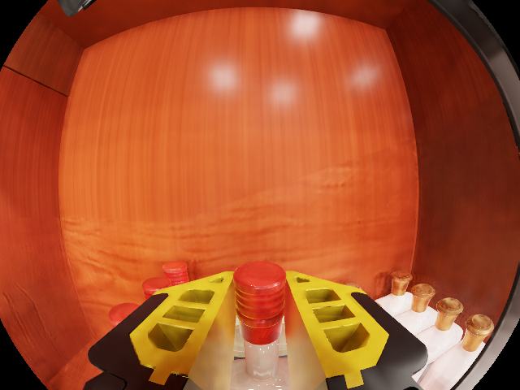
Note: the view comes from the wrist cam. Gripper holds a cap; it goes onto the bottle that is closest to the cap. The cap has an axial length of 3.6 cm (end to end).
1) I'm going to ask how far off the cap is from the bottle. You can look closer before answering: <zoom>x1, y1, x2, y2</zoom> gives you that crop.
<zoom>210, 240, 320, 350</zoom>
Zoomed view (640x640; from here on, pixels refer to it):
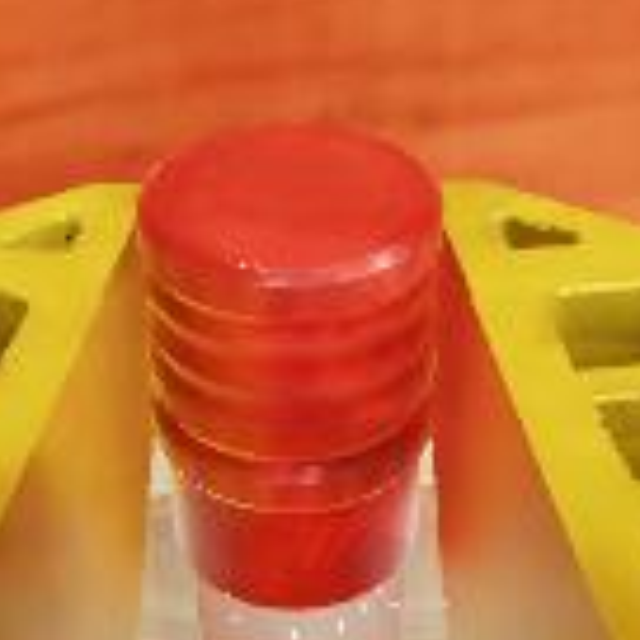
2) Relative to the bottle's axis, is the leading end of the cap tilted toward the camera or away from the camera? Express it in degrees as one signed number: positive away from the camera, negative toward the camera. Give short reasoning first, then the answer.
If it were straight, the cap would be seen about 49° from end-on
It's seen about 42° from end-on
Its upper end leans 49 - 42 = 7° toward the camera, so its leading end points away from the camera
Answer: +7
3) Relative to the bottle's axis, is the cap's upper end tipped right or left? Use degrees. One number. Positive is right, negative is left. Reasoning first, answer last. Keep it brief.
Leading end at (295, 527)
30 mm back along its center line: (290, 261)
If it were straight, that would be at (286, 239)
The difference has a component of 3.3 px right
At about 13.27 px/mm, that's 3.3 / 13.27 = 0.2 mm
Its upper end leans asin(0.2 / 30) = 0° that way
Answer: 0
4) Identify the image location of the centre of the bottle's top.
(298, 542)
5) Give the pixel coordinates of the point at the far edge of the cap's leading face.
(293, 450)
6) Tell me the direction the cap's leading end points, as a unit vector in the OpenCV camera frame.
[0.02, 0.99, 0.15]
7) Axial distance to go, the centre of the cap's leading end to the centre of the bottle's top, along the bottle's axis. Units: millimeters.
1.5 mm
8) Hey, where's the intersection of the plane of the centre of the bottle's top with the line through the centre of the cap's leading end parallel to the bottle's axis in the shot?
(296, 539)
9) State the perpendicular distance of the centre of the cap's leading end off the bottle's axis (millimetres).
0.4
